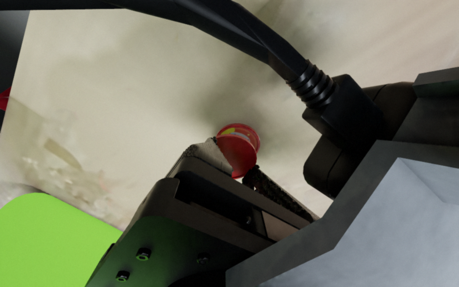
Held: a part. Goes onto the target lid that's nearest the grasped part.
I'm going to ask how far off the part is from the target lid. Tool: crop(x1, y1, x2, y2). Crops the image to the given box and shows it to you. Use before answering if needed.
crop(150, 80, 280, 210)
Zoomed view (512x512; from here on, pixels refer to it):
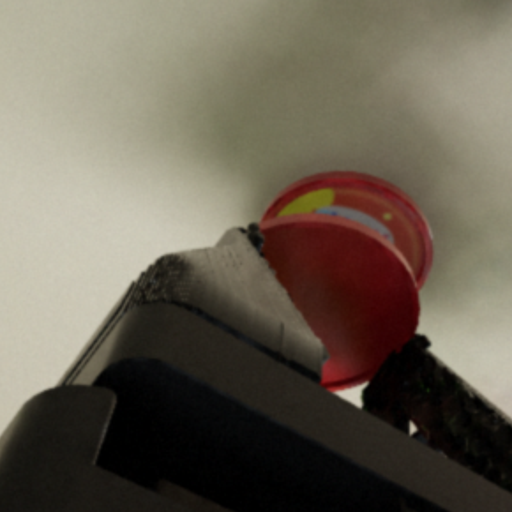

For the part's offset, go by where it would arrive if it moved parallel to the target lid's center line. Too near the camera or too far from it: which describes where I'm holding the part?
Too near the camera.

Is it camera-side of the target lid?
Yes.
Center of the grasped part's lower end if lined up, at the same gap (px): [336, 329]

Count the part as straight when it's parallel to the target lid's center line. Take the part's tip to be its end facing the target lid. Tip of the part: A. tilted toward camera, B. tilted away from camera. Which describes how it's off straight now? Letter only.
B

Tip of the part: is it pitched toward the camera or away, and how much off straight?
Away, 4°
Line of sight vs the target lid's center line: 37°
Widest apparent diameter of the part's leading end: 211 px
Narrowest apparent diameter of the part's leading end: 168 px
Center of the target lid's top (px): [342, 257]
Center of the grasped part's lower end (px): [311, 303]
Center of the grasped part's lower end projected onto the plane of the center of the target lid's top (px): [321, 233]
